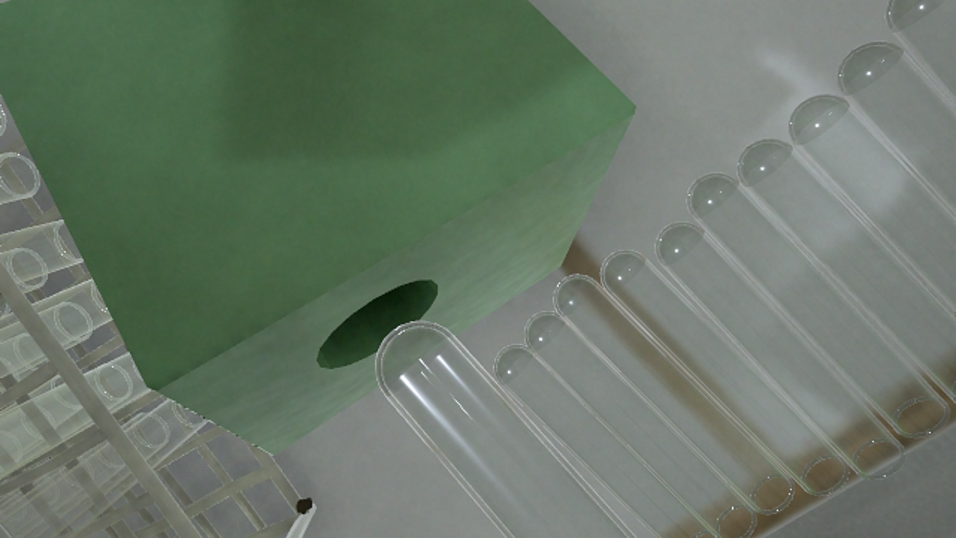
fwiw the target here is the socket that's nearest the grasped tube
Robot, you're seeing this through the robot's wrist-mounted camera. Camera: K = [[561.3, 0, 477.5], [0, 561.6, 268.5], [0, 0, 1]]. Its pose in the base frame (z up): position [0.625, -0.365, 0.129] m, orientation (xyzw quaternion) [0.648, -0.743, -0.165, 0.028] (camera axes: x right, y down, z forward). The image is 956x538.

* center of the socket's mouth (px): [380, 325]
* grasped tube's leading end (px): [391, 332]
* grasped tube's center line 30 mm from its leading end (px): [555, 518]
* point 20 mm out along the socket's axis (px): [474, 463]
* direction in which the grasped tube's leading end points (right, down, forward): [-0.68, -0.72, 0.18]
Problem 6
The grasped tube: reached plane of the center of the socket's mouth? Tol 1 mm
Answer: yes
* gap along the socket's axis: 1 mm
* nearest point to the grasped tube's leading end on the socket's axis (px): [383, 330]
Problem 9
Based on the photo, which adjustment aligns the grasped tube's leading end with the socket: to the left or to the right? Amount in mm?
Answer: left, 1 mm
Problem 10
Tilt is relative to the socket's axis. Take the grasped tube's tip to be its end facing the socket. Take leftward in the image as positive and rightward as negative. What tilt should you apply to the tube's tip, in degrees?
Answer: -7°
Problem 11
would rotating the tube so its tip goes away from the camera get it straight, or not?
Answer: yes
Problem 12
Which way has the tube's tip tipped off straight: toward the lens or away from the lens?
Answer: Toward the lens, by 7°.
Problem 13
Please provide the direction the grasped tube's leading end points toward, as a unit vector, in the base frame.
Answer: [0.74, 0.62, -0.25]
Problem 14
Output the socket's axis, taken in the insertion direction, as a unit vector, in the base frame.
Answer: [0.73, 0.56, -0.40]
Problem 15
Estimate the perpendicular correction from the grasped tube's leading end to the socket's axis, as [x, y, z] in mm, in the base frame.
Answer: [1.2, 0.0, 2.2]
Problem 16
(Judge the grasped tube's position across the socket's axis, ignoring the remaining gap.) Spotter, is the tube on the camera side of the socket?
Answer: No
